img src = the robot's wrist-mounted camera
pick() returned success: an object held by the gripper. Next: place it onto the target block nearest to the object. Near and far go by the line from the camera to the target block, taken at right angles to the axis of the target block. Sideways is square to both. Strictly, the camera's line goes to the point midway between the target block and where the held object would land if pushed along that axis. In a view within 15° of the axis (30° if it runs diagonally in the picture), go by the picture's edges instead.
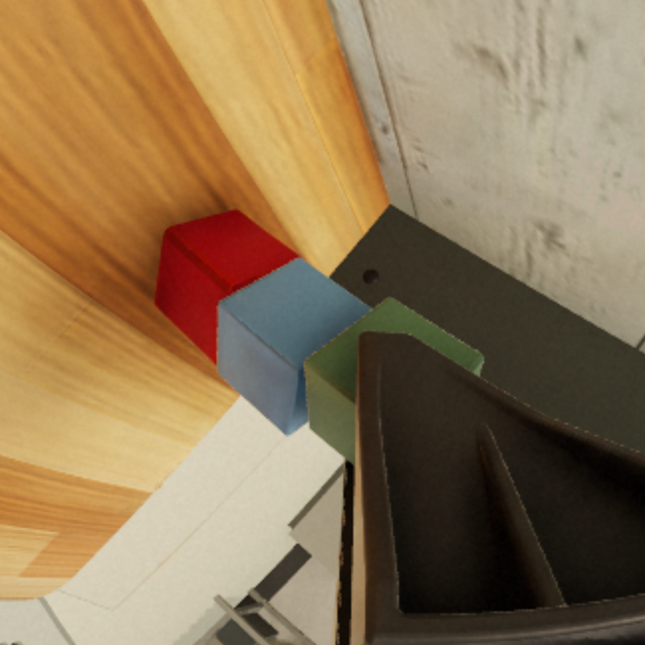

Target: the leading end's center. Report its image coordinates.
[347, 363]
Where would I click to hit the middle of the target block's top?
[333, 377]
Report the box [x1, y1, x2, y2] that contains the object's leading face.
[301, 293, 389, 428]
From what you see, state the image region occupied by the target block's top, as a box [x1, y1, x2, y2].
[287, 312, 380, 439]
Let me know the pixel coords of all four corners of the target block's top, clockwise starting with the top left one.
[299, 370], [380, 312], [360, 382], [287, 439]
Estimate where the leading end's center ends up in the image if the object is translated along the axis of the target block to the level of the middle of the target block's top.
[341, 359]
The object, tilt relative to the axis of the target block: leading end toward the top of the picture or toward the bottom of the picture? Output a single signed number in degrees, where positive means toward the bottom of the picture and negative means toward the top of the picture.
0
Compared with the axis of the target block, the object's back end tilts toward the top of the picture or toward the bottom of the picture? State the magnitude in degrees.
0 degrees
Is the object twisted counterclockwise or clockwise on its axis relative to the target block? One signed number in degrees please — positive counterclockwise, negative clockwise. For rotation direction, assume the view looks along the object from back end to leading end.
7
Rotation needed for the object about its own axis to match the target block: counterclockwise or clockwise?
Clockwise
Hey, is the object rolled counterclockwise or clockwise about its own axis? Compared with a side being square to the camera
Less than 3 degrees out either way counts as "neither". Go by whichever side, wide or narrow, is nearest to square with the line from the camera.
Clockwise
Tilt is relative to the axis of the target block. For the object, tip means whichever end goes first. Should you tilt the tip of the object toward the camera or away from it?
toward
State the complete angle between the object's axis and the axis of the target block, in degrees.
6 degrees
